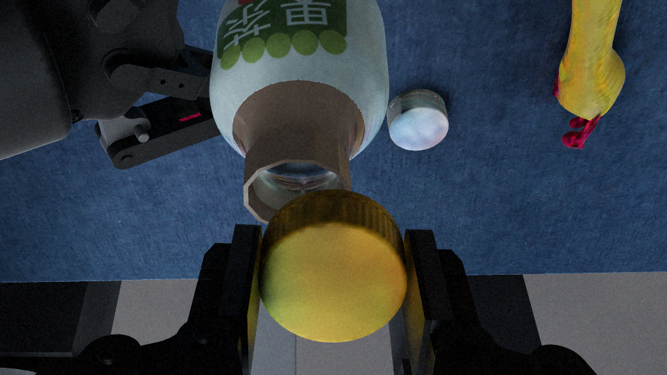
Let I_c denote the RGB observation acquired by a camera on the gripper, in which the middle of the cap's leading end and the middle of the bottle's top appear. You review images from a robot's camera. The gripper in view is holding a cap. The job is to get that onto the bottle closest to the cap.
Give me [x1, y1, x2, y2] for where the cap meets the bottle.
[210, 70, 480, 340]
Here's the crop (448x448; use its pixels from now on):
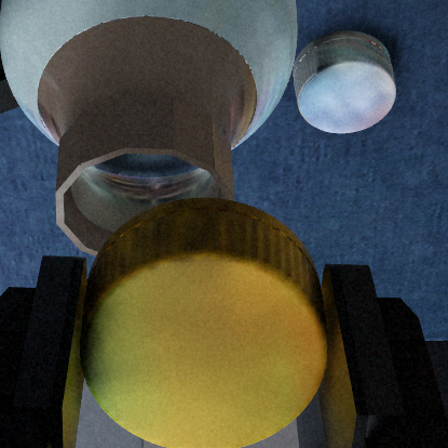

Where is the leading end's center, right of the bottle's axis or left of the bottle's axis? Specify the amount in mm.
10 mm right

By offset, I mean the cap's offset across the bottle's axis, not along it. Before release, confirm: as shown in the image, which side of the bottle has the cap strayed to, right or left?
Right

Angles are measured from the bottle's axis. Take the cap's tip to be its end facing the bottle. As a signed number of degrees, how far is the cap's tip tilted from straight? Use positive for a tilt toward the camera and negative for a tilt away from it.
-20°

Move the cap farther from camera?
Yes

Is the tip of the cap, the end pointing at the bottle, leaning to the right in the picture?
Yes

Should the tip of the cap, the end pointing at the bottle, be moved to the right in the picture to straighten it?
No
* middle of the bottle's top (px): (145, 210)
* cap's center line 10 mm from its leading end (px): (203, 333)
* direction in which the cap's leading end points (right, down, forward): [-0.01, -0.47, 0.88]
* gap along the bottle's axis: 25 mm
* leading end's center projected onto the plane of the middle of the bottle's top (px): (198, 188)
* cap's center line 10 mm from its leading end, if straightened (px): (205, 349)
